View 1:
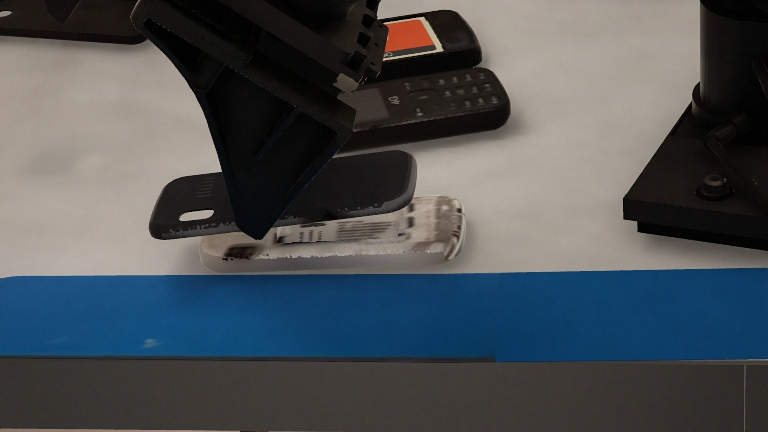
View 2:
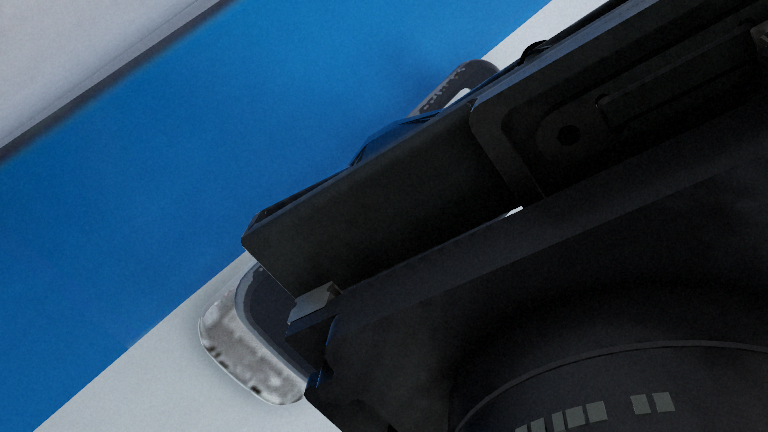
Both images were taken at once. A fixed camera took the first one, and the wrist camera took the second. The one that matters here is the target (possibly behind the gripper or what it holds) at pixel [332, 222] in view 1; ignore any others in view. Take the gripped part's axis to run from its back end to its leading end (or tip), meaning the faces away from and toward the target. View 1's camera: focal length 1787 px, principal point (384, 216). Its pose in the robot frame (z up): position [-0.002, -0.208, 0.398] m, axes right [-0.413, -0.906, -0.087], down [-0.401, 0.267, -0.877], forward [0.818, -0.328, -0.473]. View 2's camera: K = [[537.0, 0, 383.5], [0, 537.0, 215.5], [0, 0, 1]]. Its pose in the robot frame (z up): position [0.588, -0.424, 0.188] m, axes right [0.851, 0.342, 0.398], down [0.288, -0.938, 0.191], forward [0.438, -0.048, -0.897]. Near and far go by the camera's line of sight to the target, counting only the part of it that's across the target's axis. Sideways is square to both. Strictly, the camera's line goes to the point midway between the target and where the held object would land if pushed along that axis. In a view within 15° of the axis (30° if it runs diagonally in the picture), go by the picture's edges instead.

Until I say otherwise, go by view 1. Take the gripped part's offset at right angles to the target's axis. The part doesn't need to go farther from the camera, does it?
Yes, it does.
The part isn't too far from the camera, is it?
No, it isn't.
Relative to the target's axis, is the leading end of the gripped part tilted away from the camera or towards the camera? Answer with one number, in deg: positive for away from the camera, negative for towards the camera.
-1
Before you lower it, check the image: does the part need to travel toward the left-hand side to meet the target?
No
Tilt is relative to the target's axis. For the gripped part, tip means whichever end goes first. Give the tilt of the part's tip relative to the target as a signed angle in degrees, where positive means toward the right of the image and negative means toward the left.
+5°
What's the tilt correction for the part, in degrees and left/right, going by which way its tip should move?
5° left
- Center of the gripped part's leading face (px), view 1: (284, 198)
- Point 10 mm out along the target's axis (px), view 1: (329, 203)
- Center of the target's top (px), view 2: (361, 262)
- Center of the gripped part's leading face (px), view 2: (406, 220)
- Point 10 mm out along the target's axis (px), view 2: (371, 269)
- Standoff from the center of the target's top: 18 mm
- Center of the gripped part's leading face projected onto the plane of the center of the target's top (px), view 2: (385, 211)
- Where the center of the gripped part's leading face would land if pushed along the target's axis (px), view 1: (288, 233)
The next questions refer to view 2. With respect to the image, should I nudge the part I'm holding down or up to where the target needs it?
down
